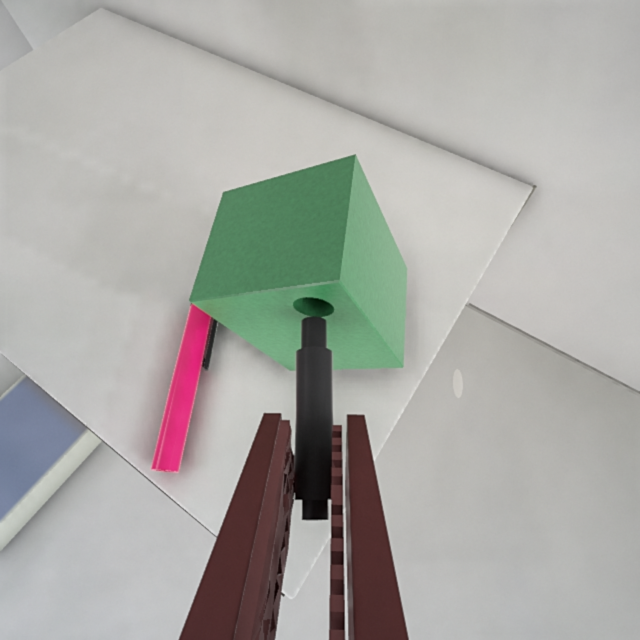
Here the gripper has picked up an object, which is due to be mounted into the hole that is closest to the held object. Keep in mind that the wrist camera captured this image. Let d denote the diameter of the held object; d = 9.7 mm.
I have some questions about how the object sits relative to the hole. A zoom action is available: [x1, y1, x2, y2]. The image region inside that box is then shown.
[200, 240, 430, 470]
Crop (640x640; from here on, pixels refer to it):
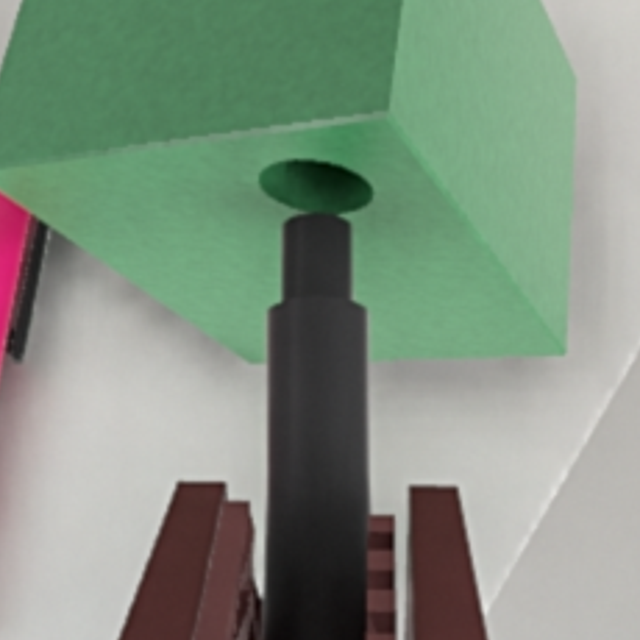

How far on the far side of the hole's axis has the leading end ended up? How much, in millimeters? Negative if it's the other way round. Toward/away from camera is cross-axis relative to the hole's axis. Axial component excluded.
2.2

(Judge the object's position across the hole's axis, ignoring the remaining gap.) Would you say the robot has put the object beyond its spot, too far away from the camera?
Yes

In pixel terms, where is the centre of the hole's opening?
(316,188)

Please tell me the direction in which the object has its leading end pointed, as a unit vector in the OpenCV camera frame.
[-0.01, -0.91, 0.41]

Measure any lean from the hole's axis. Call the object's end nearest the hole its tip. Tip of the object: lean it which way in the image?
Right

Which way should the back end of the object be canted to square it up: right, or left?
It should be canted left.

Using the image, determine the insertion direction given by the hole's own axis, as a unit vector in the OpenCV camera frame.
[0.13, -0.89, 0.43]

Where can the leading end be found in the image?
(316,227)

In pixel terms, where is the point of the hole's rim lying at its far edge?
(312,213)

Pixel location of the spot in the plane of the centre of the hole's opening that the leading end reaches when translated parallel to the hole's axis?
(321,199)

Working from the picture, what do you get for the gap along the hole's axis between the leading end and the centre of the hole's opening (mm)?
3.1 mm

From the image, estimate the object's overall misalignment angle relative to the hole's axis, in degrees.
8 degrees
